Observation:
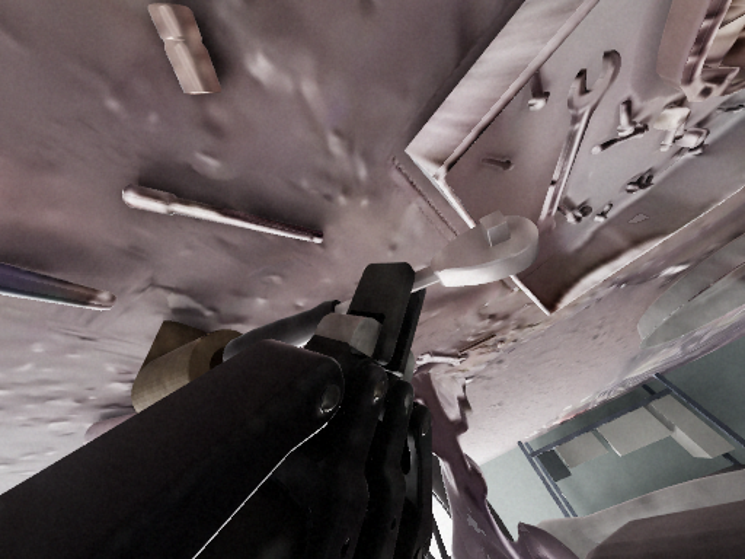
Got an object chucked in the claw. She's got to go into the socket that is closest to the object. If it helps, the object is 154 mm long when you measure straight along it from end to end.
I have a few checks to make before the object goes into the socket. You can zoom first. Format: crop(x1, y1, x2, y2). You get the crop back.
crop(170, 240, 370, 440)
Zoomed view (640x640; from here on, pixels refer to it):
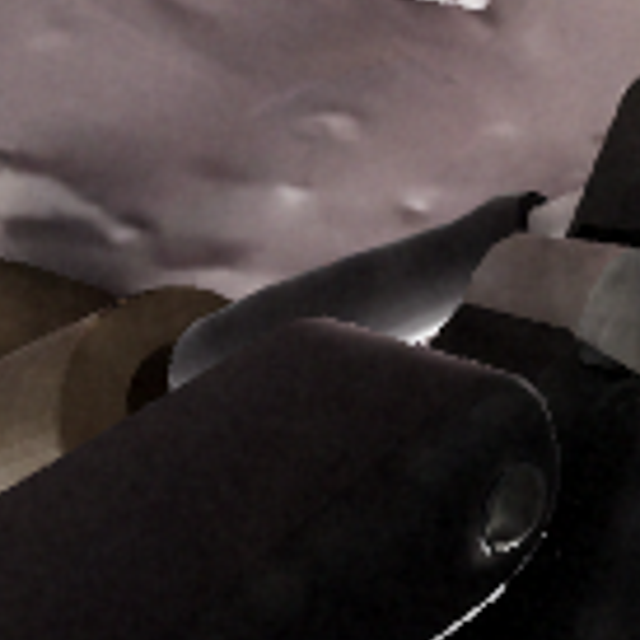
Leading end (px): (195, 375)
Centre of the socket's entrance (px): (187, 397)
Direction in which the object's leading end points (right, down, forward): [-0.86, 0.38, 0.34]
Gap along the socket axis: 15 mm
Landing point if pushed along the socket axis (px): (139, 398)
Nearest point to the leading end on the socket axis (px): (241, 376)
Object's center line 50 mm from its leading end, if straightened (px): (411, 289)
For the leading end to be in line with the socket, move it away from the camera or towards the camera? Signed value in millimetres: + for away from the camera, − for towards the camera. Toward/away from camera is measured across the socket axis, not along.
+8
